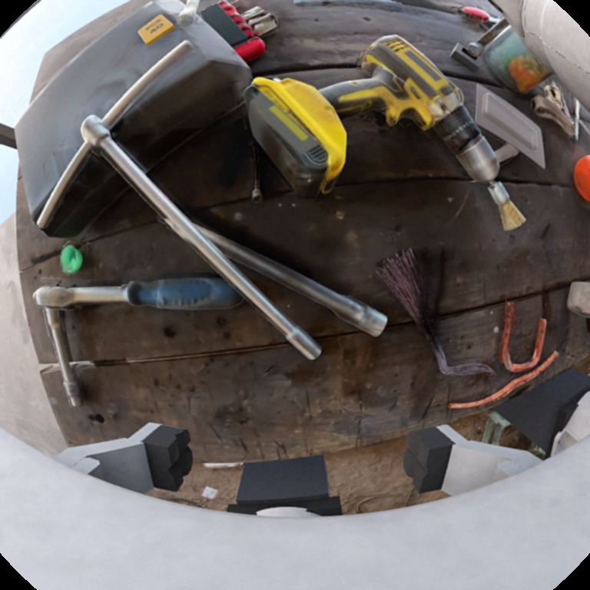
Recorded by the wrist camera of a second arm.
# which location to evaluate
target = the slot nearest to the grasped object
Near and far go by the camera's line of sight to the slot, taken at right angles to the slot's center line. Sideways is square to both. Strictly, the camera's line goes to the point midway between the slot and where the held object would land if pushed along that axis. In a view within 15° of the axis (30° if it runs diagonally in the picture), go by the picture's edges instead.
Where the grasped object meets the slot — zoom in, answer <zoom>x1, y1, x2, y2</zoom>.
<zoom>440, 0, 540, 100</zoom>
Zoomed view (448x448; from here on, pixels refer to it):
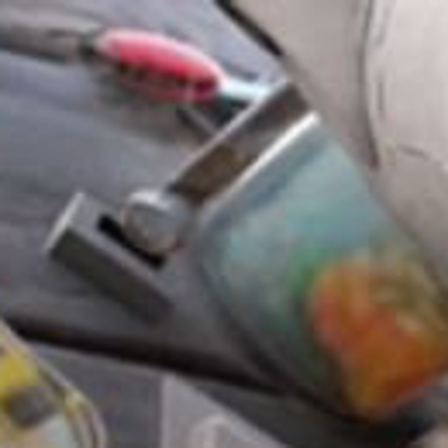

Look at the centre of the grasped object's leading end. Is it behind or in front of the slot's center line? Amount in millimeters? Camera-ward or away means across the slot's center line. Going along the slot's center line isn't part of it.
Hard to tell from this view: somewhere between 4.0 mm in front and 7.0 mm behind. A closer look or another angle would help.

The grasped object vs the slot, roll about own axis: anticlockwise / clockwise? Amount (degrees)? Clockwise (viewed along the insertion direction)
Clockwise, 1 degree

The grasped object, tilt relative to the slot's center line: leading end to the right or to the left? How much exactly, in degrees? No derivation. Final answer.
Left, 5 degrees

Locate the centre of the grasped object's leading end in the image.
(136, 239)

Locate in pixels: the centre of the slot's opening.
(132, 243)

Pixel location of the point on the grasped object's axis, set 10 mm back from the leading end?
(153, 224)

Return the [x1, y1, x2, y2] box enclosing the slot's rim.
[94, 210, 169, 277]

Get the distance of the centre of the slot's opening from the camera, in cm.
48.3 cm

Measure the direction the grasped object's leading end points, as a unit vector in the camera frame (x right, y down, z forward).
[-0.07, -0.16, 0.98]

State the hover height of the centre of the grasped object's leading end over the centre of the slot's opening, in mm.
3.0 mm

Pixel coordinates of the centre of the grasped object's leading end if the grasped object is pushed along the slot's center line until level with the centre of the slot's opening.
(132, 244)

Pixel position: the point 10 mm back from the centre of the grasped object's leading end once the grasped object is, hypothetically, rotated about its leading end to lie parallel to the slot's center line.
(151, 223)
